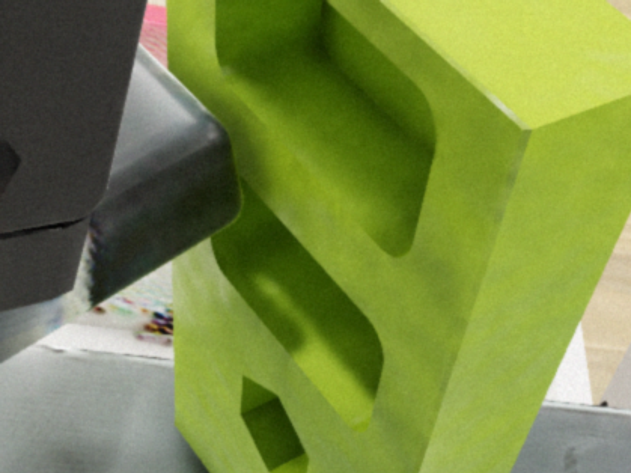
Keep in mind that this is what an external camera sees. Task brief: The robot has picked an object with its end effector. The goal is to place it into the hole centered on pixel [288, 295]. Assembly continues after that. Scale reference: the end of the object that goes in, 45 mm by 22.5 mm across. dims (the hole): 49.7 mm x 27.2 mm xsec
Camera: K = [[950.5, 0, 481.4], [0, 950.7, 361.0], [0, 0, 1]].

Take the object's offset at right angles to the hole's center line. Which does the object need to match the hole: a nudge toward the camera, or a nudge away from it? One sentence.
It needs a nudge toward the camera.
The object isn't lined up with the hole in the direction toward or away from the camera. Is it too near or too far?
Too far
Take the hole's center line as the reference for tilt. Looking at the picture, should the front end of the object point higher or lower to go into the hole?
lower
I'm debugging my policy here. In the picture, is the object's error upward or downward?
Upward
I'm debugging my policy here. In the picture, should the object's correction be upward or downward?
Downward
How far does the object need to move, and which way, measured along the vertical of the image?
37 mm toward the bottom
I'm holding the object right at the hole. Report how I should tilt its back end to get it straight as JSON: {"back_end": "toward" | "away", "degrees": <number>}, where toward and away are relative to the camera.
{"back_end": "toward", "degrees": 7}
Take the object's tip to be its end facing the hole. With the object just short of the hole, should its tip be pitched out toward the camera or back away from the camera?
Back away from the camera
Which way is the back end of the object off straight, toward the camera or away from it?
Away from the camera, by 7°.
